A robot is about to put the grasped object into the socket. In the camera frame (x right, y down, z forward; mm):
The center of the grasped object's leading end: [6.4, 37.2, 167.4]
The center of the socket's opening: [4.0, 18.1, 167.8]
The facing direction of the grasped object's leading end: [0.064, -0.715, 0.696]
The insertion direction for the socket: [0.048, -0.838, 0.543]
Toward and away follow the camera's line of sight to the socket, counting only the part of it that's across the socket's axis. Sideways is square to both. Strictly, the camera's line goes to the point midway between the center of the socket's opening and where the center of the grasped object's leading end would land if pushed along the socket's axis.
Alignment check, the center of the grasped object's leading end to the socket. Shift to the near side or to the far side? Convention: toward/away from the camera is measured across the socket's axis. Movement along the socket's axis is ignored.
near side

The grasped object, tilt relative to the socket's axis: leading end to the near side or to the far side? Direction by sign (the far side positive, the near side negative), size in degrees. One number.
11

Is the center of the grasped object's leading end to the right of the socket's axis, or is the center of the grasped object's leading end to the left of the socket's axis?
right

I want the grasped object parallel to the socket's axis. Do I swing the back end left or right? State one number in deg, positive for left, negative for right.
-1
